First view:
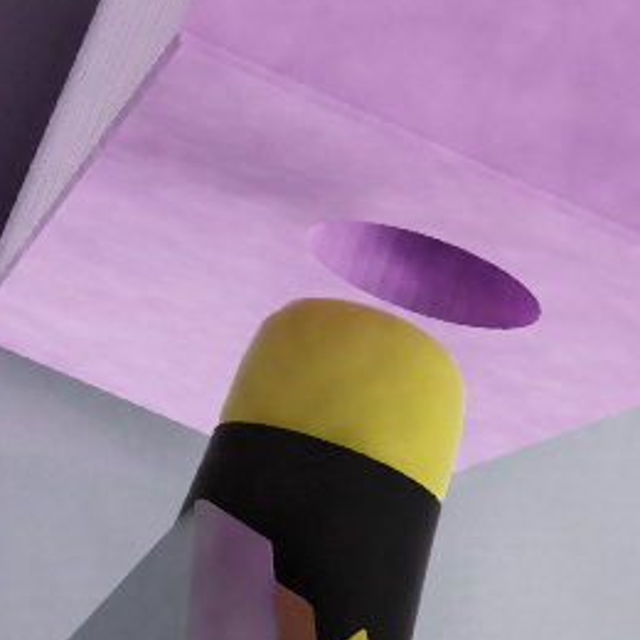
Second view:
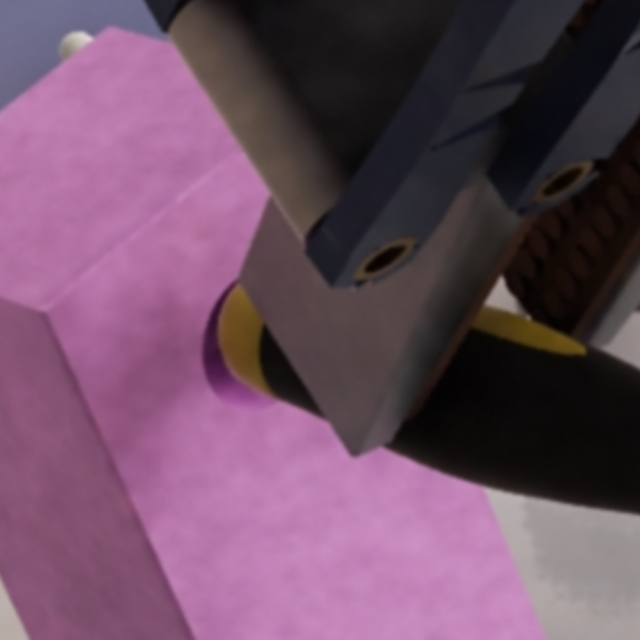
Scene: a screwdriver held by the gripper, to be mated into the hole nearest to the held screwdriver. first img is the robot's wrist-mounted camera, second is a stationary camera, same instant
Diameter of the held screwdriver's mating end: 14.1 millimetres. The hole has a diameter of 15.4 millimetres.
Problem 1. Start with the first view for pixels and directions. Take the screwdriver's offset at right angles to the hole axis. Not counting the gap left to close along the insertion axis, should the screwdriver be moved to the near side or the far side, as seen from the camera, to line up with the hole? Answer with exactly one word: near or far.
far
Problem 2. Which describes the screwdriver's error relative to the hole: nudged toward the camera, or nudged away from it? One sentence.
It's nudged toward the camera.
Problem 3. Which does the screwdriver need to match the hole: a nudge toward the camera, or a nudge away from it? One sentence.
It needs a nudge away from the camera.
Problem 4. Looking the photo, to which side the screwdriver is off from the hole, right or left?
Left
